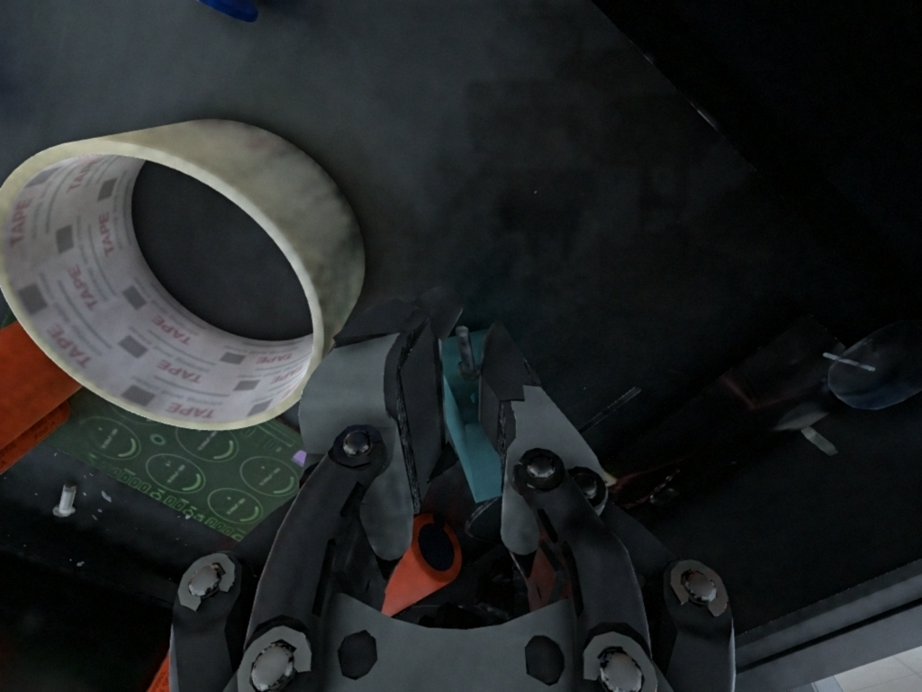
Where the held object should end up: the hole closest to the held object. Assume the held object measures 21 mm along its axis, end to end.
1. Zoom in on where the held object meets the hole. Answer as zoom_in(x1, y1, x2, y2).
zoom_in(390, 300, 540, 450)
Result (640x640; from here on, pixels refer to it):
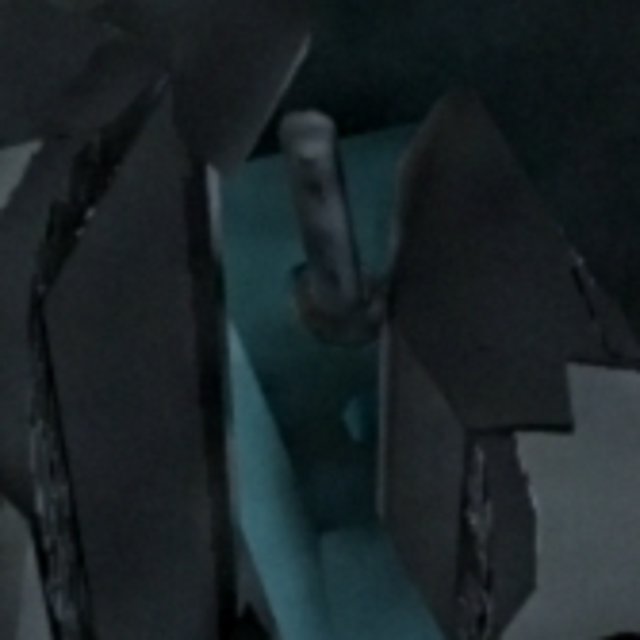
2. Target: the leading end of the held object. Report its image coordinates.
(343, 311)
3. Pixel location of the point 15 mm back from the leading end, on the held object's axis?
(318, 186)
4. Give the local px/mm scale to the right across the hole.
13.5
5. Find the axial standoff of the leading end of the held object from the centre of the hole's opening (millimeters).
6.9 mm
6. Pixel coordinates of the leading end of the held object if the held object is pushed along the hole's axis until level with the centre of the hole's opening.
(352, 385)
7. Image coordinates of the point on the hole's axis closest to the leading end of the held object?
(396, 343)
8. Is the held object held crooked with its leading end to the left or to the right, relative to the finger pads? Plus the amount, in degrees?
Right, 6.0°
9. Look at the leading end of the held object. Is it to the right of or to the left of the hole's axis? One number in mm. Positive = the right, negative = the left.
-3.6
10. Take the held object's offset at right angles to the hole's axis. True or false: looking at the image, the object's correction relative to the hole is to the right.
True
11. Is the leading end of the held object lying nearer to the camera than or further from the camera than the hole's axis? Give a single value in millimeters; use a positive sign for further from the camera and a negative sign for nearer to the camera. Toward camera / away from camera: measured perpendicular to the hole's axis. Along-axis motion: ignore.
4.7
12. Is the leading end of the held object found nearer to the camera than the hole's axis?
No
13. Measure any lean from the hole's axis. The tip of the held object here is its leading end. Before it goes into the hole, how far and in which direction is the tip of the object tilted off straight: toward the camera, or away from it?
19.8° away from the camera
